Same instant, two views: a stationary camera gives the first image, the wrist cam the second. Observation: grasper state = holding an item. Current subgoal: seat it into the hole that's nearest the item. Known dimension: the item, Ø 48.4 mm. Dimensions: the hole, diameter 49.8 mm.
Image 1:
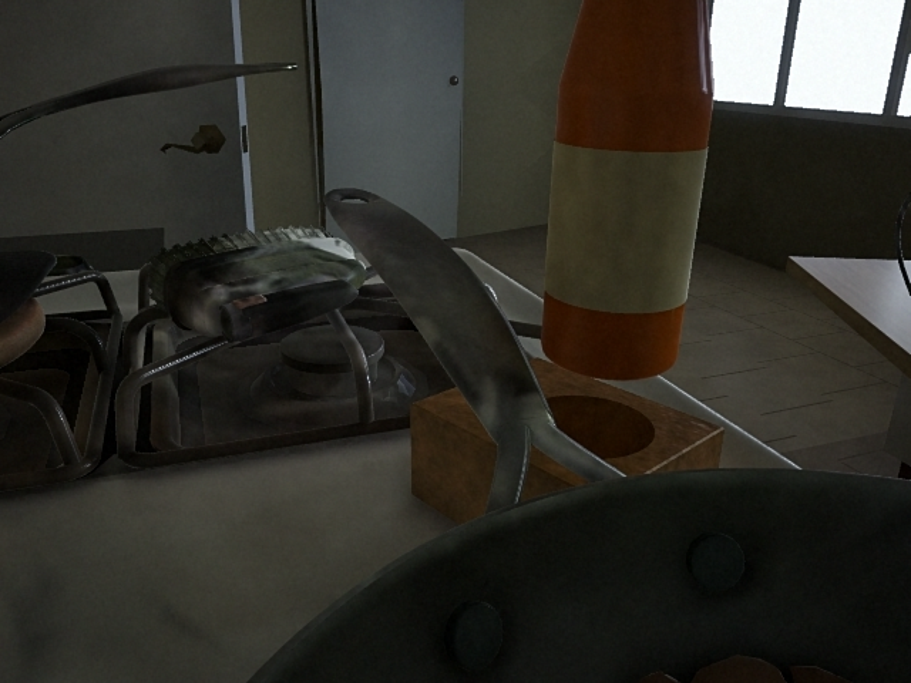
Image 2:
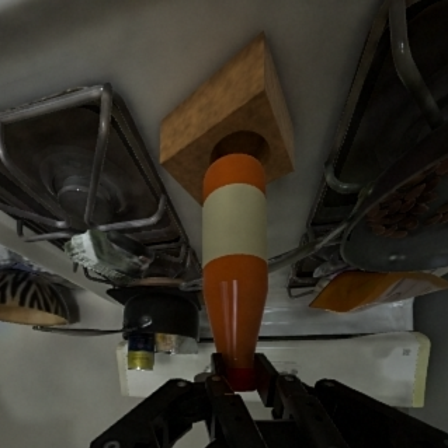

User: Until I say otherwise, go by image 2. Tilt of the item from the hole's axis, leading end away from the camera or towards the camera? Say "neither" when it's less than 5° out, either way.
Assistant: neither

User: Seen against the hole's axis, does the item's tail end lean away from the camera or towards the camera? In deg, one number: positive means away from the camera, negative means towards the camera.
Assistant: -0.7

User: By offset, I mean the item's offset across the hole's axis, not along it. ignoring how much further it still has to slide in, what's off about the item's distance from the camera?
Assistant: it's too close

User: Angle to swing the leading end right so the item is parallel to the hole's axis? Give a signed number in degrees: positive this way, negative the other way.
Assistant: 0.8
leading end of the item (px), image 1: x=607, y=356
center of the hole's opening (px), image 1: x=584, y=424
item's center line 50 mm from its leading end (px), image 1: x=621, y=219
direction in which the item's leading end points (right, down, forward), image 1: [-0.02, 0.93, 0.36]
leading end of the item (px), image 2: x=233, y=179
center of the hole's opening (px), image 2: x=239, y=161
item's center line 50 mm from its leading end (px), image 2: x=234, y=239
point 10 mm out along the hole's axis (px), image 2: x=239, y=173
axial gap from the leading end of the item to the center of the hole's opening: 24 mm
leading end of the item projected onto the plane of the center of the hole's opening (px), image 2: x=233, y=152
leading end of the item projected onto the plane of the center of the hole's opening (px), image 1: x=602, y=416
